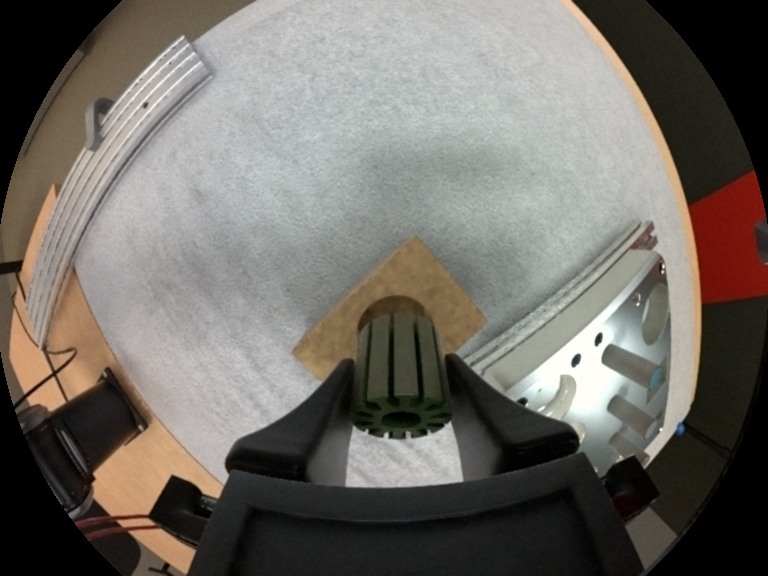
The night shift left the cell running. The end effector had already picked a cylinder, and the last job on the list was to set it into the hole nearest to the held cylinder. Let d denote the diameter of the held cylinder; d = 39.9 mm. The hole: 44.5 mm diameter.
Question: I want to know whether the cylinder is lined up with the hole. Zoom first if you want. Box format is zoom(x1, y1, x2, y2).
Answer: zoom(270, 240, 500, 470)
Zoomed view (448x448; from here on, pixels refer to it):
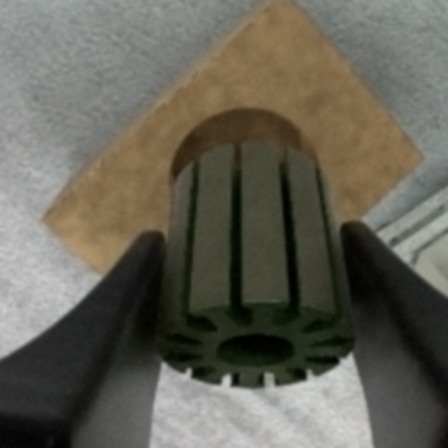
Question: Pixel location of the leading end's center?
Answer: (252, 200)
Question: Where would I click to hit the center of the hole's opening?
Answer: (246, 183)
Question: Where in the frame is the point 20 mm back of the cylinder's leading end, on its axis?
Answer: (253, 264)
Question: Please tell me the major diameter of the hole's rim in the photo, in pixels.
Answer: 154
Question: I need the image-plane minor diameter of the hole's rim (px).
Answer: 144
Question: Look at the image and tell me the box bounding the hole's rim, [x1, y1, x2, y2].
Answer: [168, 107, 321, 253]
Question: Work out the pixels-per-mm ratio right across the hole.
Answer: 3.5
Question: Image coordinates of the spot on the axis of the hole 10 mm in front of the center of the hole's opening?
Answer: (250, 195)
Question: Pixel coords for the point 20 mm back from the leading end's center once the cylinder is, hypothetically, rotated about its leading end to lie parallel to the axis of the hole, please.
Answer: (263, 231)
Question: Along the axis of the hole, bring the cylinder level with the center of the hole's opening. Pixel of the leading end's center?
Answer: (244, 177)
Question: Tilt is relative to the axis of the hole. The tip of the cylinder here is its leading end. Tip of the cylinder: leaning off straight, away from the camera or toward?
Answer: Toward
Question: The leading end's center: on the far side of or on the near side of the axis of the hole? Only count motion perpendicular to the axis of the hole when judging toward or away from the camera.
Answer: near side
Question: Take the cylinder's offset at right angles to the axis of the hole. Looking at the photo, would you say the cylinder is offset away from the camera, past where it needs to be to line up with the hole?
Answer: No
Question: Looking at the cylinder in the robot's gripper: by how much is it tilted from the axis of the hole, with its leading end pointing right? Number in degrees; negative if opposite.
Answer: 13
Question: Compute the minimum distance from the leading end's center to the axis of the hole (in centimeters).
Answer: 0.19
